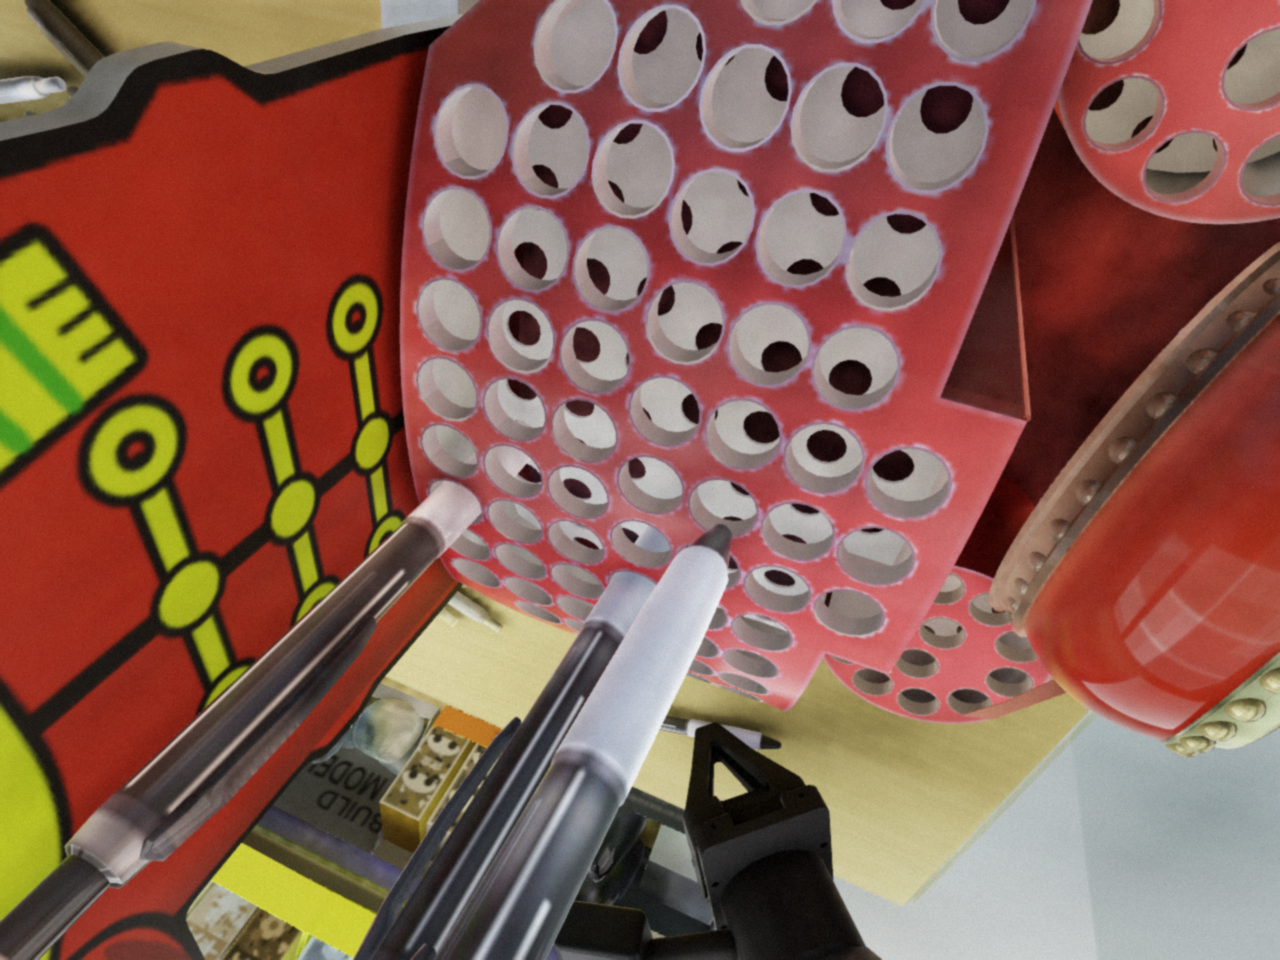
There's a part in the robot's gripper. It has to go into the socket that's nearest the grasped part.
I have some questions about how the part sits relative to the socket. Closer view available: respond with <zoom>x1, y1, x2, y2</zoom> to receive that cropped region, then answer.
<zoom>640, 450, 870, 680</zoom>
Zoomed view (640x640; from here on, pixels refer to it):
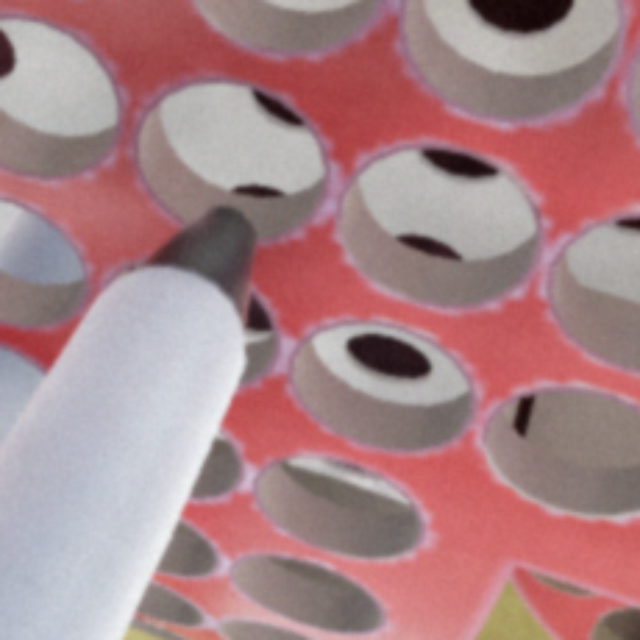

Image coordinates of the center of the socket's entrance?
(228, 161)

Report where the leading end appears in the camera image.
(231, 221)

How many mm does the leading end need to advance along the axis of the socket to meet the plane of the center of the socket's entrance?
2.2 mm

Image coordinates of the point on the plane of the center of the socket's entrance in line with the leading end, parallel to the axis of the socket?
(239, 202)

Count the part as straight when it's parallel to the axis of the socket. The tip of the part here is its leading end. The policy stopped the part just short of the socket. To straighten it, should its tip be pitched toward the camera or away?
Its tip should be pitched toward the camera.

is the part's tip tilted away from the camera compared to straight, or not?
yes

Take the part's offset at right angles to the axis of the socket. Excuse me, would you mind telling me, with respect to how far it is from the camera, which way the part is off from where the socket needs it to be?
Too far from the camera

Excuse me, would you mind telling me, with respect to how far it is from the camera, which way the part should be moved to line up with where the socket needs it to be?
Nearer the camera

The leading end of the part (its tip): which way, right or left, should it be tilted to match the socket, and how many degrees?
Left, 3°

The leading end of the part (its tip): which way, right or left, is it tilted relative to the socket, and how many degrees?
Right, 3°
